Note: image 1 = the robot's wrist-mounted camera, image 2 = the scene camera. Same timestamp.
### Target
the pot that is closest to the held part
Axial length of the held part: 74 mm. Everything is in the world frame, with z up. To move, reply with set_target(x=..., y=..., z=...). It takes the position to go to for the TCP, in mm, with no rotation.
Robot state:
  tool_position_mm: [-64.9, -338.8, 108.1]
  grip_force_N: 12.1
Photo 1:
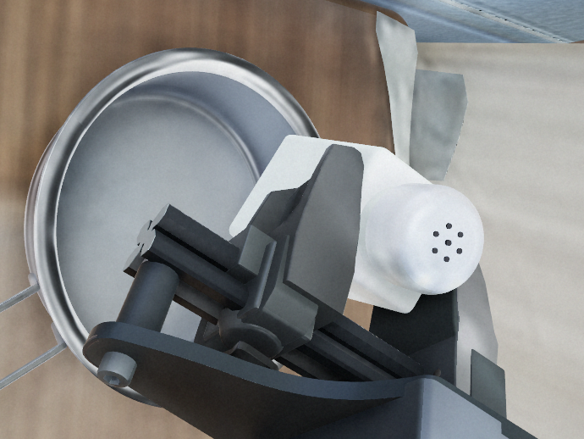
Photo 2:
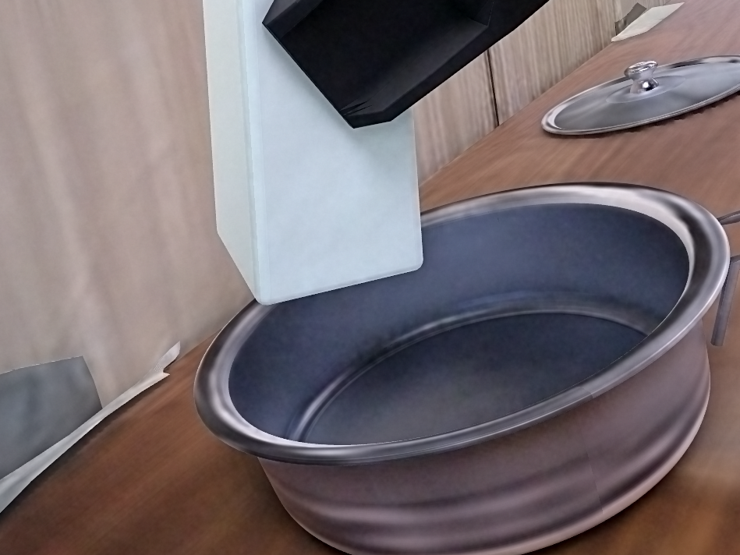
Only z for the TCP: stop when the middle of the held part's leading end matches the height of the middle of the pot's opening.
set_target(x=-64.9, y=-338.8, z=96.9)
